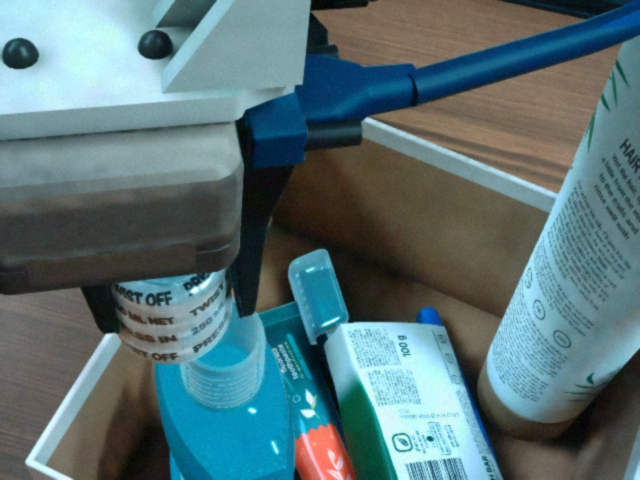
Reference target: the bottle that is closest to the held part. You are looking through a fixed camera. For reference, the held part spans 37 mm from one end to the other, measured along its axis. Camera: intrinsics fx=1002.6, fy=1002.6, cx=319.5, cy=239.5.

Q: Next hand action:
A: Shift the held part 13 mm right and 5 mm to the near side. Then push it straight on.
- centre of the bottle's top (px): (221, 333)
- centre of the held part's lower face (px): (173, 315)
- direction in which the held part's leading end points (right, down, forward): [-0.08, 0.53, 0.84]
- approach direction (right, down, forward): [-0.07, 0.53, 0.84]
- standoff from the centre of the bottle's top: 3 mm
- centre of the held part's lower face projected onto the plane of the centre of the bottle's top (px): (173, 320)
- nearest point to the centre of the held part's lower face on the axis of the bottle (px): (221, 328)
